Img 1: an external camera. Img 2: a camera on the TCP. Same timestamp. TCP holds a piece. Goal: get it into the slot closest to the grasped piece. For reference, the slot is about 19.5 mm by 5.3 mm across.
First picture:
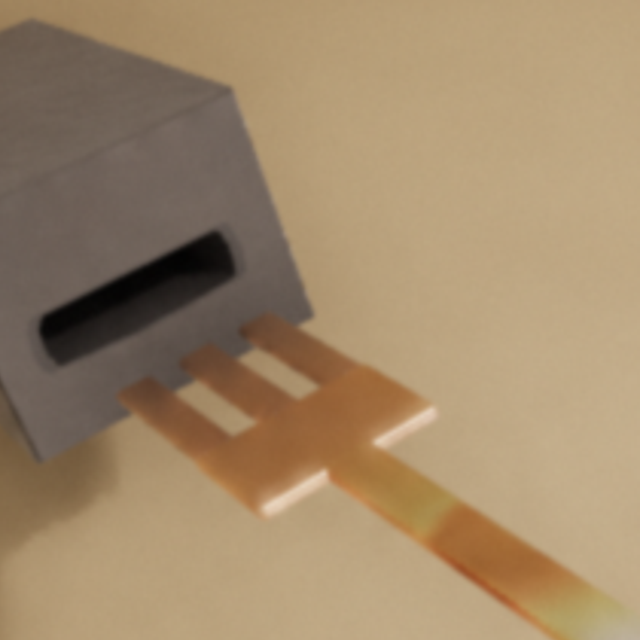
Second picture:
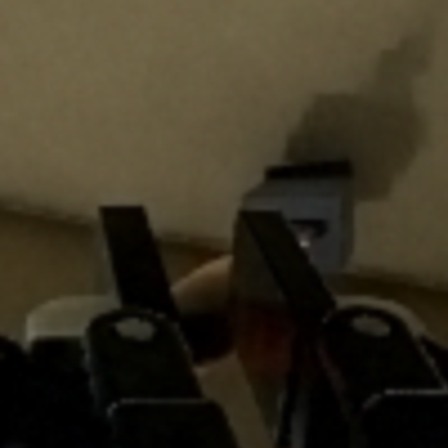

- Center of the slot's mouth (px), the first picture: (139, 298)
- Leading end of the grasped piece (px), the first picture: (194, 355)
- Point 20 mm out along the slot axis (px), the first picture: (234, 359)
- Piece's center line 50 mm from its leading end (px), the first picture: (540, 576)
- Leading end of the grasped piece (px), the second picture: (290, 231)
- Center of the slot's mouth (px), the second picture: (292, 229)
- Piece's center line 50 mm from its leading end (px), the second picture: (263, 259)
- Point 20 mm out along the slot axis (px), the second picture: (284, 239)
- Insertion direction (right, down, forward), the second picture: [0.35, -0.06, 0.94]
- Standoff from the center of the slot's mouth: 13.1 mm
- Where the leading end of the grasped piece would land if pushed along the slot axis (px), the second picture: (296, 225)
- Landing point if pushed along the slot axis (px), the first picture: (135, 315)

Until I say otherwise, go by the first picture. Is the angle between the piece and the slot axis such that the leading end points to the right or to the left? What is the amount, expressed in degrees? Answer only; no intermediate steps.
Left, 1°

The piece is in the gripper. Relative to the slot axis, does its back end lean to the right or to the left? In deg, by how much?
Right, 1°

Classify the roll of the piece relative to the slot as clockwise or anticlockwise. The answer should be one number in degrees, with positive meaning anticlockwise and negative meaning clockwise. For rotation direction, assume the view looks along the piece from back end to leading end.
0

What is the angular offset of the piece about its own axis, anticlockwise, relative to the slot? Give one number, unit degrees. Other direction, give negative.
0

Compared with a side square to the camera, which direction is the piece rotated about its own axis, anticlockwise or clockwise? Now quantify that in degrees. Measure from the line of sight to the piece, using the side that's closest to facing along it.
Clockwise, 32°

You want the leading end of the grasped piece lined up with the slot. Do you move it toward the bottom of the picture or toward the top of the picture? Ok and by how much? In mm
Up, 1.5 mm

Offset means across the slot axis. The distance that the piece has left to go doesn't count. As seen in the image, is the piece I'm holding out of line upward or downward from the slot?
downward

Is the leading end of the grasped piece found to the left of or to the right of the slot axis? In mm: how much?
Left, 0.6 mm
